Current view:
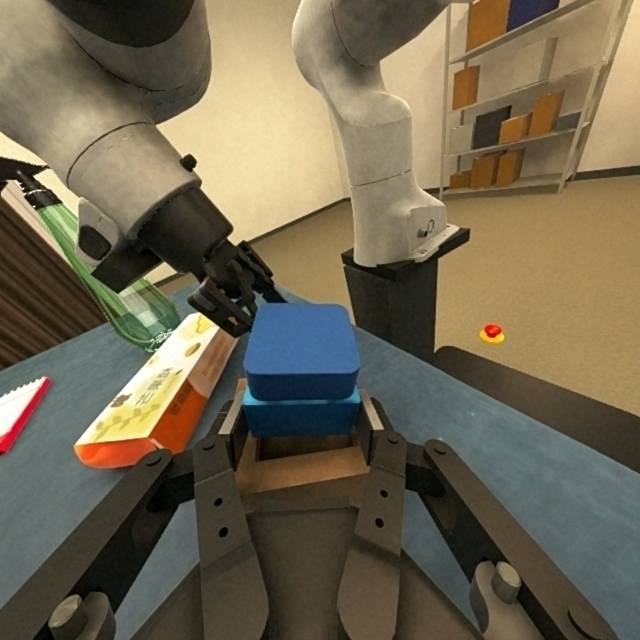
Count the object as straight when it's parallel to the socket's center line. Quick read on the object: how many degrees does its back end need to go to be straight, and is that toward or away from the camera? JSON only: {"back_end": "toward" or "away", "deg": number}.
{"back_end": "away", "deg": 17}
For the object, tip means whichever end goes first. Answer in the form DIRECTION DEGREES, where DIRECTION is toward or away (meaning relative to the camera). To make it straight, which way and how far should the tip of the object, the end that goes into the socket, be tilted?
toward 17
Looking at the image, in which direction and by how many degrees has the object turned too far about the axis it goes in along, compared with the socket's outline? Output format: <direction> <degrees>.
clockwise 6
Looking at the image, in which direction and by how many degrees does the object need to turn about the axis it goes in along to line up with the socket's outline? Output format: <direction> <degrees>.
counterclockwise 6
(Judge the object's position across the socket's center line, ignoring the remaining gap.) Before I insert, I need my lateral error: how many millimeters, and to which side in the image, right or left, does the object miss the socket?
1 mm, left
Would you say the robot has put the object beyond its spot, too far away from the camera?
Yes
